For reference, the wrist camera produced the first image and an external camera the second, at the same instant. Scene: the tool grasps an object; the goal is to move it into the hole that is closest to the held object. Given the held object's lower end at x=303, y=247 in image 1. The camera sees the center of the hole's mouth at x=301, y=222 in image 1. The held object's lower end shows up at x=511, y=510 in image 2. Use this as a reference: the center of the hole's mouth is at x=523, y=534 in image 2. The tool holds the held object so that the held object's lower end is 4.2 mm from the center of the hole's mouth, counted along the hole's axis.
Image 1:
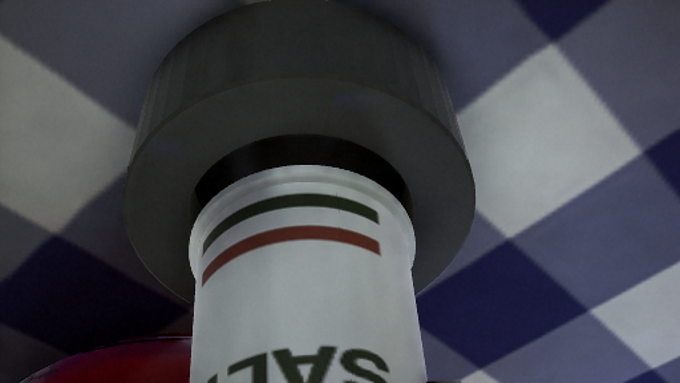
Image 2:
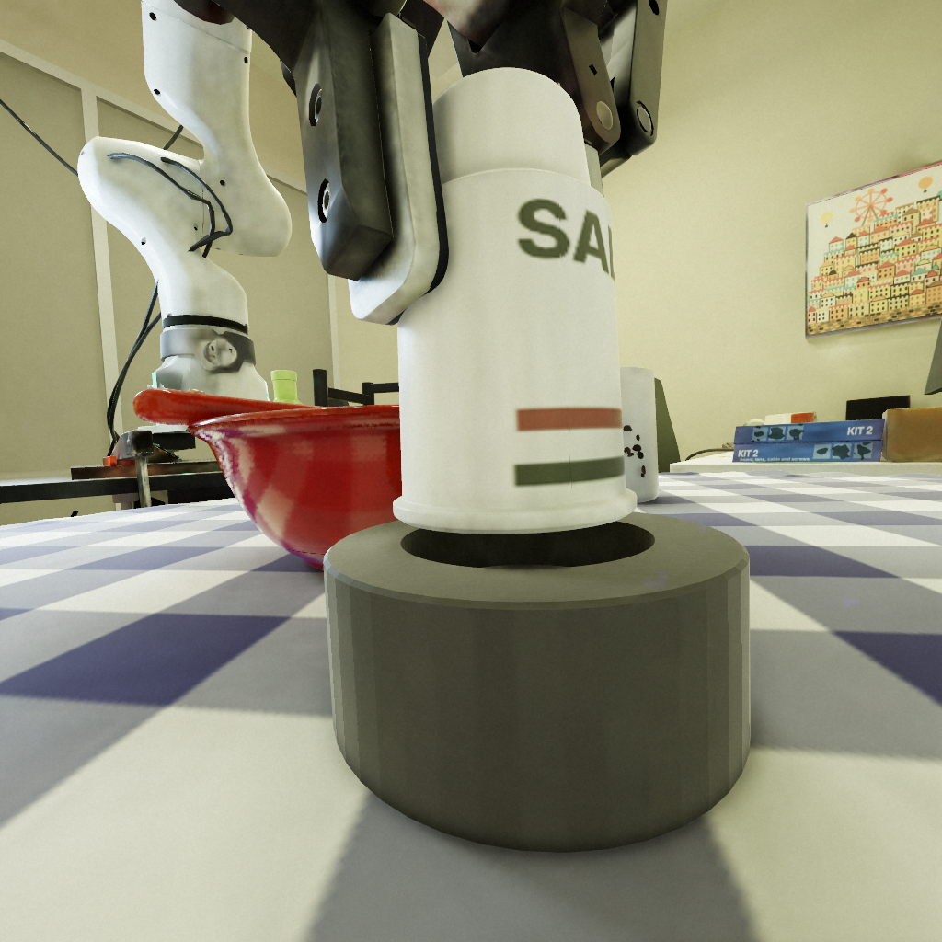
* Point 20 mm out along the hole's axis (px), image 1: x=303, y=298
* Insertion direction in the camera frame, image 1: [-0.06, -0.67, 0.74]
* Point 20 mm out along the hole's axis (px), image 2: x=519, y=428
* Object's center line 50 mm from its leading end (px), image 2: x=502, y=244
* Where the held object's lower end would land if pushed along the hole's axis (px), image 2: x=512, y=532
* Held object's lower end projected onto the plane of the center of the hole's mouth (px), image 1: x=302, y=232

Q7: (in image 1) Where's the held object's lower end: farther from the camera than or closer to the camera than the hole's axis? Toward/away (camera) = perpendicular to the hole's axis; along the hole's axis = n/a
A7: Farther

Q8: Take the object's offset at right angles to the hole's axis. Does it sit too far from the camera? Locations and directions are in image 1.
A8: Yes.

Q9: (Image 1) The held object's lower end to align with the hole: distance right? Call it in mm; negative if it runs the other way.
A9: 0
